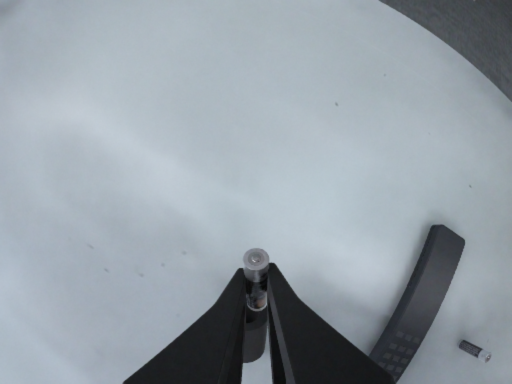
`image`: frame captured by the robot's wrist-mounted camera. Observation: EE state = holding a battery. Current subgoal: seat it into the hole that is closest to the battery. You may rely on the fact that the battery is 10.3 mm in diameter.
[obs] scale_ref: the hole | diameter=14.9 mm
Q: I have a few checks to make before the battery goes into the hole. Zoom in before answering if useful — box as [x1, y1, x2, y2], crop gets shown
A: [200, 250, 310, 360]
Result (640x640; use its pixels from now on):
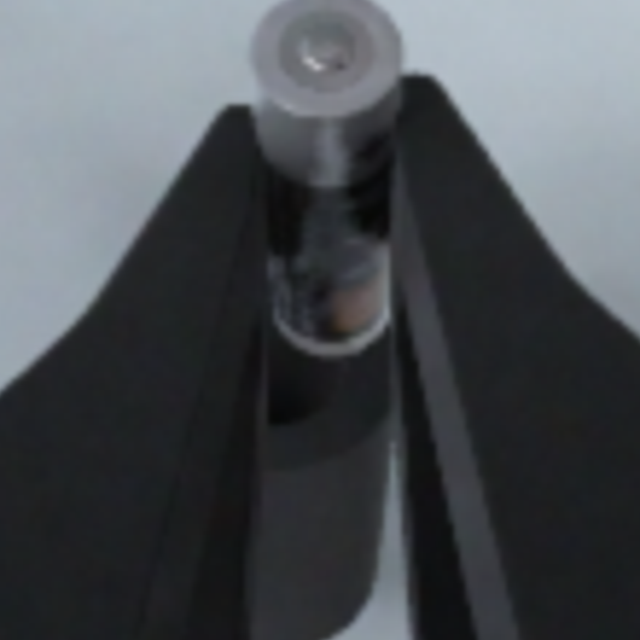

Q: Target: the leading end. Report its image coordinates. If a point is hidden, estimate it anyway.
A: (331, 306)

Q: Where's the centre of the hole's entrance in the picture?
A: (265, 362)

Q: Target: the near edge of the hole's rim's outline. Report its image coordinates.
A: (261, 426)

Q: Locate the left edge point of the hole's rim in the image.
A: (184, 357)

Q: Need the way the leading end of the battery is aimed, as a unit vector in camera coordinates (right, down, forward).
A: [0.01, 0.73, 0.68]

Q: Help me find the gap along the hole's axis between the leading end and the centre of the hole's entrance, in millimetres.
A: 8.3 mm

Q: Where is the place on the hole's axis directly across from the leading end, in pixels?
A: (266, 306)

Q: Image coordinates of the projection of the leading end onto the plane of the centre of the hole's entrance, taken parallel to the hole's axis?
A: (327, 362)

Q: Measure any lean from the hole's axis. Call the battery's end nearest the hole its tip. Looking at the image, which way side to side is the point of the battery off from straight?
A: Right

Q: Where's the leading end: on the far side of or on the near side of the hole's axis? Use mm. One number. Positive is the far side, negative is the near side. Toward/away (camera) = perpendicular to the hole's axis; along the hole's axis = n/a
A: +0.3

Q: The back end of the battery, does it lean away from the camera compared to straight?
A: No

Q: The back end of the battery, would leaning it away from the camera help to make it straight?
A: Yes
